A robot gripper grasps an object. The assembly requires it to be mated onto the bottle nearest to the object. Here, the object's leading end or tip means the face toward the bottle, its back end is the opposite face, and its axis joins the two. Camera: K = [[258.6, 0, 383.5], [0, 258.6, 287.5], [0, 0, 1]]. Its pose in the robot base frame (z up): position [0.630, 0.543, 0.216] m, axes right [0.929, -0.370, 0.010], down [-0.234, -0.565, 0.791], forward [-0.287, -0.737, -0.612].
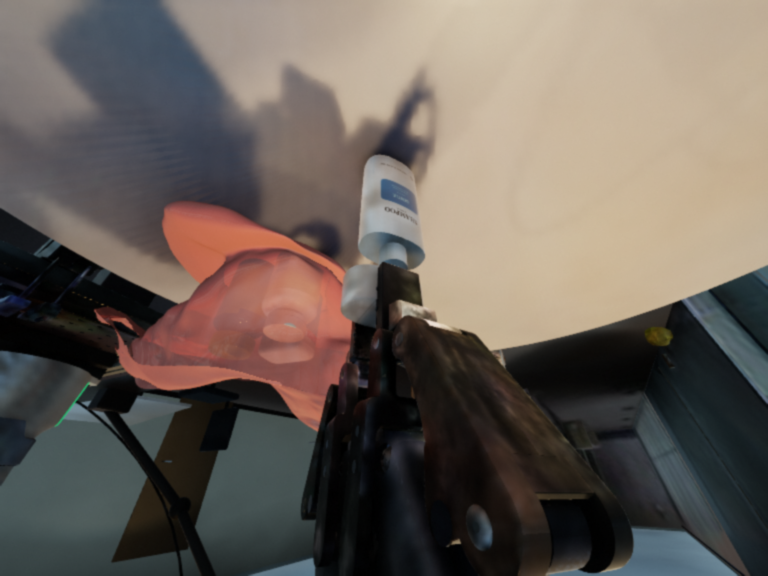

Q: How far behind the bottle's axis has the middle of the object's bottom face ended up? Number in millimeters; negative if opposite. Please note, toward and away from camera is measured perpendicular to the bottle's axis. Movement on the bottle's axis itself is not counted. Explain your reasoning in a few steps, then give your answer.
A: Leading end at (383, 285), bottle at (393, 269)
Gap along the axis ≈ 17.1 mm
Pushed straight on, it lands at (383, 262)
Its miss has a component of 6.6 px toward the viewer
Scale that way ≈ 1.12 px/mm
Offset = 6.6 / 1.12 = 5.9 mm
Answer: -5.9

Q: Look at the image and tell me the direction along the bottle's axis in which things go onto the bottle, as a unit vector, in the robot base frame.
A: [0.00, 0.00, -1.00]

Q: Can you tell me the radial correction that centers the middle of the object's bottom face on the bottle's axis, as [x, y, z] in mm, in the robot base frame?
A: [3.4, -7.5, 0.0]

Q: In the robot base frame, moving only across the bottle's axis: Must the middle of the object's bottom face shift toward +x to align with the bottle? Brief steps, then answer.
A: Move to the right ≈ 5.8 mm, along [0.94, -0.34, 0.00]
Move away from the viewer ≈ 5.9 mm, along [-0.34, -0.94, 0.00]
x: 5.8 × 0.94 + 5.9 × -0.34 = 3.4 mm
Answer: yes

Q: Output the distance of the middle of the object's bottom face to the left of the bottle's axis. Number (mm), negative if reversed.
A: 5.8

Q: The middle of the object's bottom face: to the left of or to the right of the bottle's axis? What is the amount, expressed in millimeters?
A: left, 5.8 mm
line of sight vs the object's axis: 52°
